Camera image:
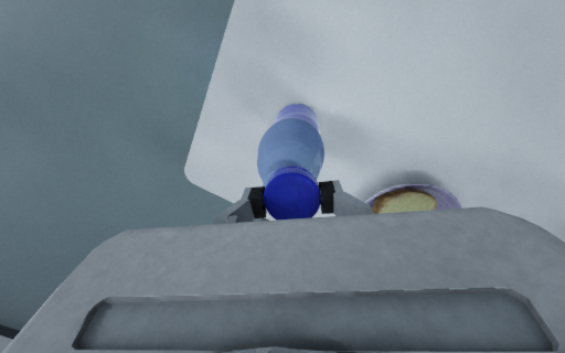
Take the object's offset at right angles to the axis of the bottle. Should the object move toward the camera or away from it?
away
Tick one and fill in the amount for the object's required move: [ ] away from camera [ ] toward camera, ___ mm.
Away from camera, 2 mm
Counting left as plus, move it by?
7 mm
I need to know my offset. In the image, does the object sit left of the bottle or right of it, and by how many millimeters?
Right of it, 7 mm
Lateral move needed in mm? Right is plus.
-7 mm
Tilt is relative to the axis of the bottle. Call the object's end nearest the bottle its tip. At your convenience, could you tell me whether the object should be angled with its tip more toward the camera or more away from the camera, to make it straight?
Toward
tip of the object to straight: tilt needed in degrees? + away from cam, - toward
-11°
